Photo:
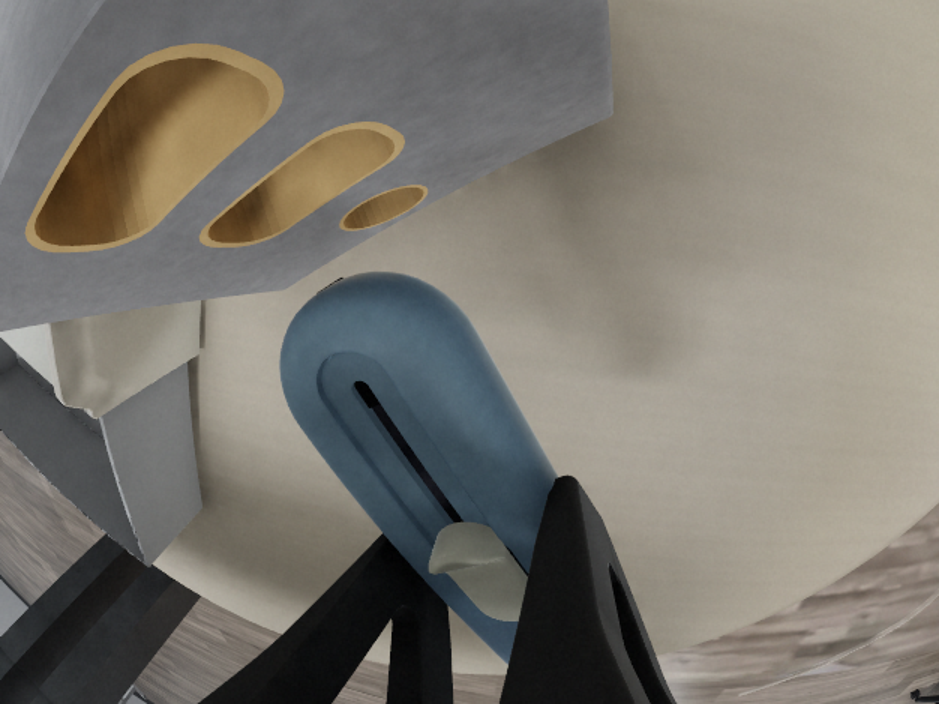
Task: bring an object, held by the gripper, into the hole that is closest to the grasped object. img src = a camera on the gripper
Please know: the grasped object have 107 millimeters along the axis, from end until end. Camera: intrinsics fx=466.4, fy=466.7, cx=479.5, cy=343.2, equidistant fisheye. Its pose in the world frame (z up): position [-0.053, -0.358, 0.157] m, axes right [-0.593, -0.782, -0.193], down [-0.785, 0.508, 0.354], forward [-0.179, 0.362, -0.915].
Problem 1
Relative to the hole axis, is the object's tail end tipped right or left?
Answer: right

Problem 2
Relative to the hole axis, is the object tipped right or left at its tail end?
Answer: right

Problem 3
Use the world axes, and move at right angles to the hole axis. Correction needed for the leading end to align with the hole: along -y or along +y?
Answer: +y

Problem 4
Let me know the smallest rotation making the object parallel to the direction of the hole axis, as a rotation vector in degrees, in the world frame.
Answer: [2, 15, -1]

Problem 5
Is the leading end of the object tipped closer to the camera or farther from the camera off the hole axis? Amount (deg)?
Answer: closer, 12°

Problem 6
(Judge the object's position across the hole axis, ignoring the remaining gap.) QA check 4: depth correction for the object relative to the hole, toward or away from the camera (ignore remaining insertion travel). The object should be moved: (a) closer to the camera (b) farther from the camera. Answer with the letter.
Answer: b

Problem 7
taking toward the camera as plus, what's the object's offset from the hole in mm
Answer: +10.3 mm

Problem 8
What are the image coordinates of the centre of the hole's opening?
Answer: (297,192)

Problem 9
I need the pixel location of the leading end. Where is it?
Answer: (324,287)

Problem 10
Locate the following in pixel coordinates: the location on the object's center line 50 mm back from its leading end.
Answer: (493,540)

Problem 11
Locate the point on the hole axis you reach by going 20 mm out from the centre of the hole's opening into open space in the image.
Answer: (338,300)

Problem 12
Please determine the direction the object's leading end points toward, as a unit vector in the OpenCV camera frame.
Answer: [-0.47, -0.83, -0.28]

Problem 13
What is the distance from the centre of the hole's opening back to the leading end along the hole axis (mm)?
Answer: 19.3 mm

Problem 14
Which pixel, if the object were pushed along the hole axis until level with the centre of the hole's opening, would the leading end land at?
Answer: (281,169)
